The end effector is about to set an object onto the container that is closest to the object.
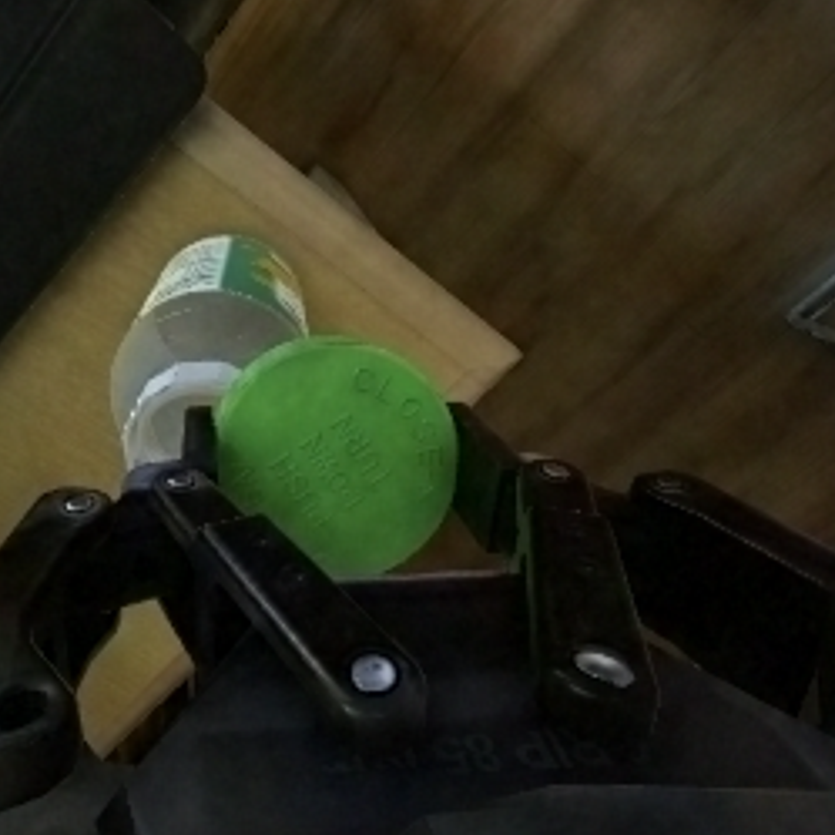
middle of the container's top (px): [202, 452]
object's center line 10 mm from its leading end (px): [329, 458]
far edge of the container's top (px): [202, 519]
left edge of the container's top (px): [121, 449]
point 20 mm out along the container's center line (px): [196, 486]
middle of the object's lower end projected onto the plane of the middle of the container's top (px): [314, 394]
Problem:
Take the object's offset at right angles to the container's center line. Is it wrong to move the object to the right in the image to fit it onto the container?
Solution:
Yes
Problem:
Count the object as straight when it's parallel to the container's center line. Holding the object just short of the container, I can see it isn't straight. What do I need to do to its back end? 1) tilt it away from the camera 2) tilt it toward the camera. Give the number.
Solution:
1
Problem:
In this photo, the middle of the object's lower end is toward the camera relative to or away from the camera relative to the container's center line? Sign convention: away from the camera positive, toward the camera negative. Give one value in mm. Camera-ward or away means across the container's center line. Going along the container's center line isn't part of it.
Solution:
-22.4
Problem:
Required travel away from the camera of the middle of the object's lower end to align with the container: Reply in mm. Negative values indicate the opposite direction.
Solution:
22.4
